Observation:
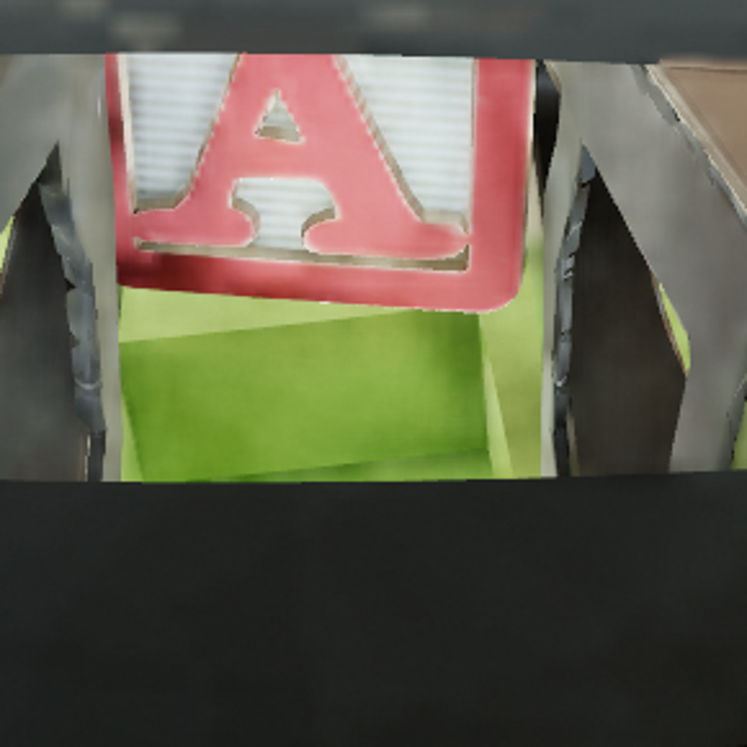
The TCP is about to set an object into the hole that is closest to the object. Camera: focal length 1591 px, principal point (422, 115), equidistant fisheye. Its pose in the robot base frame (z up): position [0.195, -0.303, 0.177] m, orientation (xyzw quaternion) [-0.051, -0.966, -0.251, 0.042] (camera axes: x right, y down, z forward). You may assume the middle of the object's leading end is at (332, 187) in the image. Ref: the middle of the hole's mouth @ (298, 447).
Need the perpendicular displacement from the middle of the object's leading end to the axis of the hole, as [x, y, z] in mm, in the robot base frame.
[5.6, 0.0, 1.6]
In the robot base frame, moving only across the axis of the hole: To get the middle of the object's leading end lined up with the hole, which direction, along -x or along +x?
+x
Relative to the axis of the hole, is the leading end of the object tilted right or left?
Left
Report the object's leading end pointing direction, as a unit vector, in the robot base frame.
[0.09, 1.00, -0.01]
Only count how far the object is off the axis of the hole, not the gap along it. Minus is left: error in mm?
5.6 mm
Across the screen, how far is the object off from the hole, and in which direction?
5.6 mm to the right
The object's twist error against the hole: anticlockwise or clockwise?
The twist error is clockwise.
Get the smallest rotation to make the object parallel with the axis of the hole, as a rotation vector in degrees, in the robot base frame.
[0, 0, 5]
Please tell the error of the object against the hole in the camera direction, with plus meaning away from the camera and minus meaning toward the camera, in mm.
+1.4 mm
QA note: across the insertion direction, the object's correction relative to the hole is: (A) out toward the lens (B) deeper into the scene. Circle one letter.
A
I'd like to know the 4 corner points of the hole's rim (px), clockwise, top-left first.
(111, 343), (478, 303), (532, 571), (81, 617)
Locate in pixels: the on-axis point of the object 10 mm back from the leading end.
(330, 71)
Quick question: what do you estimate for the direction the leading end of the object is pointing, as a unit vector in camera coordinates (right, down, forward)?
[-0.01, 0.87, 0.49]
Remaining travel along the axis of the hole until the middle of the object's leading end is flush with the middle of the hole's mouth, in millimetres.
23.9 mm
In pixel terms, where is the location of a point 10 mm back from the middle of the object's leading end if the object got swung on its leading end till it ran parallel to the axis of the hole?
(318, 71)
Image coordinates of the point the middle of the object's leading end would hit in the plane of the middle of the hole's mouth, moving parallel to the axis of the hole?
(363, 427)
